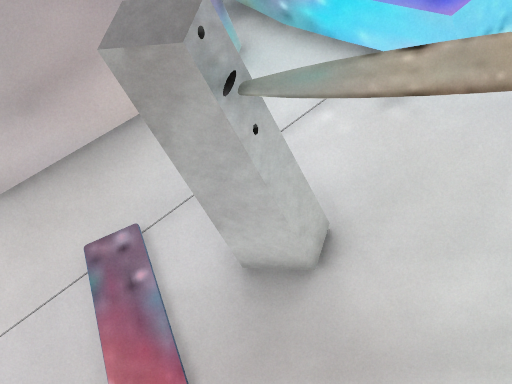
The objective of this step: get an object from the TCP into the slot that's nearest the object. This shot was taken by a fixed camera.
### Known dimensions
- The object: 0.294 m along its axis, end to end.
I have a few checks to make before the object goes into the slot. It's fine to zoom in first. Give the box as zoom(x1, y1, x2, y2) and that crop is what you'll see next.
zoom(170, 0, 360, 190)
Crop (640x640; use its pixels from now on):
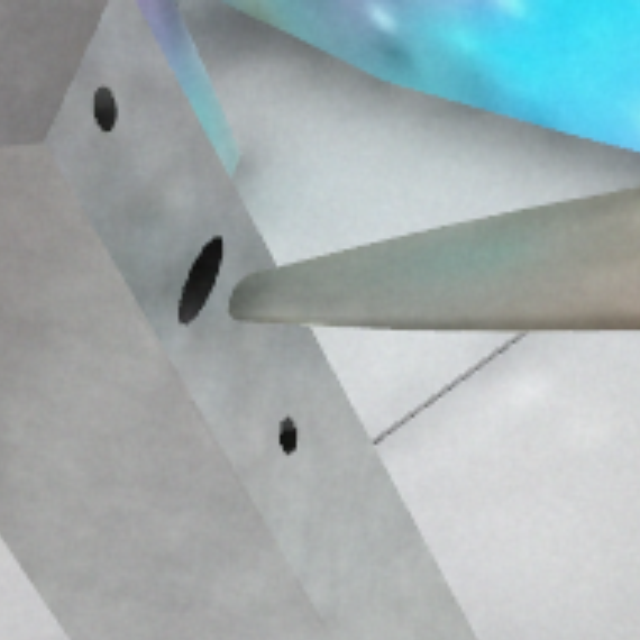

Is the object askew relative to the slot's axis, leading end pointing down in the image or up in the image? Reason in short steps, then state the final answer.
Leading end at (233, 298)
30 mm back along its center line: (510, 271)
If it were straight, that would be at (499, 282)
The difference has a component of 11.3 px up in the image
At about 10.14 px/mm, that's 11.3 / 10.14 = 1.1 mm
Its rear end leans asin(1.1 / 30) = 2° that way, so its leading end points down in the image
=> Down

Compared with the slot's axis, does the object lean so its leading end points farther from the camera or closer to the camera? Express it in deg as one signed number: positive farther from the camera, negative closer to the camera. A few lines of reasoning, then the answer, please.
If it were straight, the object would be seen about 61° from end-on
It's seen about 67° from end-on
Its rear end leans 67 - 61 = 6° farther from the camera, so its leading end points closer to the camera
=> -6

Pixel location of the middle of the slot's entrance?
(201, 280)

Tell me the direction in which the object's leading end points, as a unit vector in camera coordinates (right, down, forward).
[-0.92, 0.05, 0.38]

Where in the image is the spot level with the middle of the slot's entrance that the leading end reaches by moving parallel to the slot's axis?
(207, 300)
